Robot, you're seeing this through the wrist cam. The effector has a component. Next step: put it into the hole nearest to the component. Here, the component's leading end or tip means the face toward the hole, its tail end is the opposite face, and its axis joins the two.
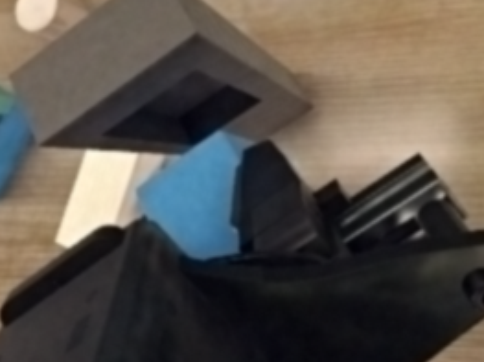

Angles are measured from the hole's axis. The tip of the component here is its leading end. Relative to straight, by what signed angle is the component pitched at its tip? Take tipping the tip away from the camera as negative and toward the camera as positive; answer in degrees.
-5°

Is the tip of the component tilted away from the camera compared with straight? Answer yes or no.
yes

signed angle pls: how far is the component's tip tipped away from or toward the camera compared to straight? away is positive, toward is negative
+5°
